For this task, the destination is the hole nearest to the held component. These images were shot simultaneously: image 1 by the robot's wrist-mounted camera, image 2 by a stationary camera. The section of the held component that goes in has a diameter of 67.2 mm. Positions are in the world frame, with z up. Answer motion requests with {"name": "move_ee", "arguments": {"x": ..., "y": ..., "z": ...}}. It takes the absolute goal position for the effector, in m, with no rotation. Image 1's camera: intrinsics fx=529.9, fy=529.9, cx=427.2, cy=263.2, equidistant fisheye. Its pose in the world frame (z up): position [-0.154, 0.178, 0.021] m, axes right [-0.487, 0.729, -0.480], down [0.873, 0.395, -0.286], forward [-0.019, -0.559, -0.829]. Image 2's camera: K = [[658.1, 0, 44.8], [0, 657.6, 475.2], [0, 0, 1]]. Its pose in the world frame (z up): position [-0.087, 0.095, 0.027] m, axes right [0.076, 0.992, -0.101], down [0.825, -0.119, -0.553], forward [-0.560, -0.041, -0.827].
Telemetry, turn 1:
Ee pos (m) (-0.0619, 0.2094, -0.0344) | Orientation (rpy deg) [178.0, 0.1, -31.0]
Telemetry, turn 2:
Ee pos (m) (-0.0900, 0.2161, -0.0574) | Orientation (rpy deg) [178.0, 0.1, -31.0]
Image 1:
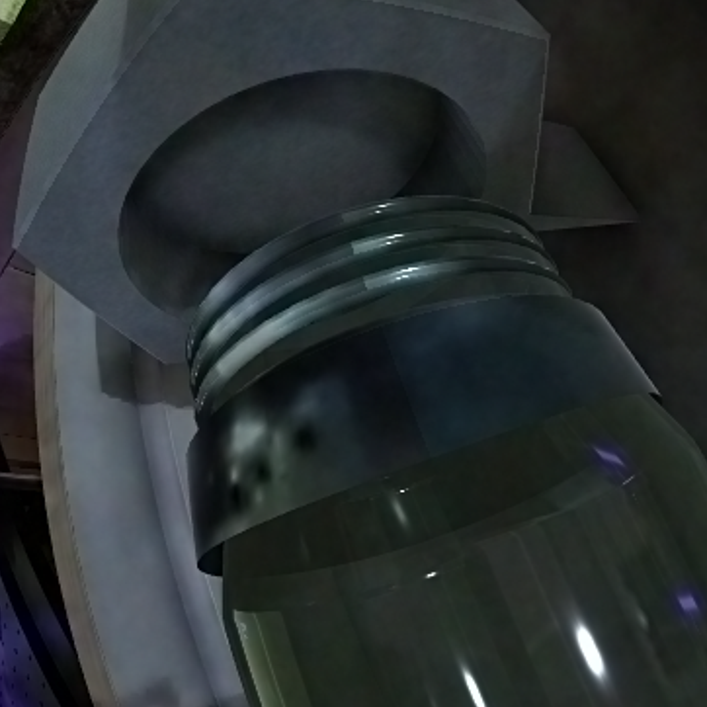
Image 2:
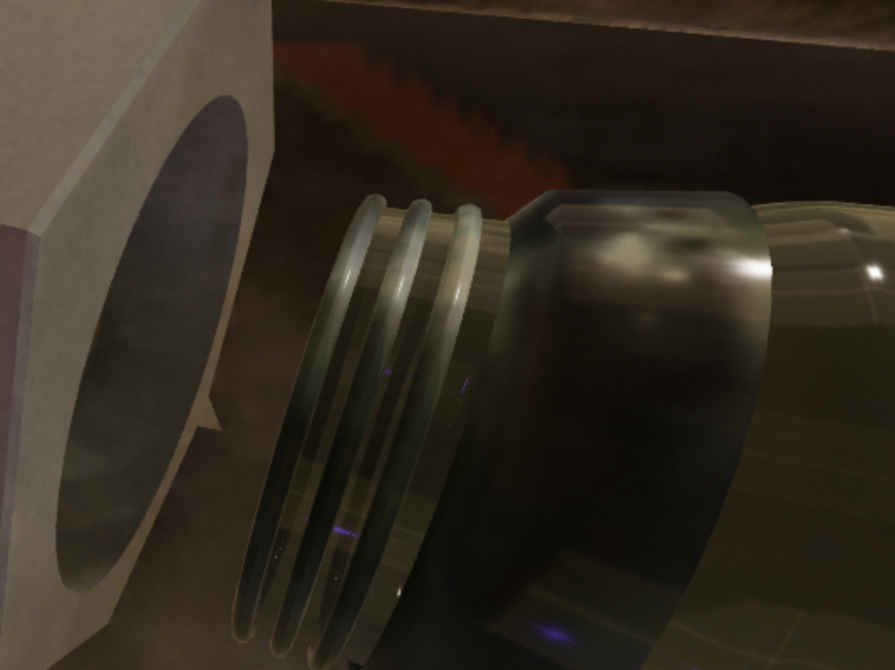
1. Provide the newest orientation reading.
[178.0, 0.1, -31.0]

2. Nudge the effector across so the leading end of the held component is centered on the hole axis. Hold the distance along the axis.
{"name": "move_ee", "arguments": {"x": -0.0886, "y": 0.2152, "z": -0.0513}}
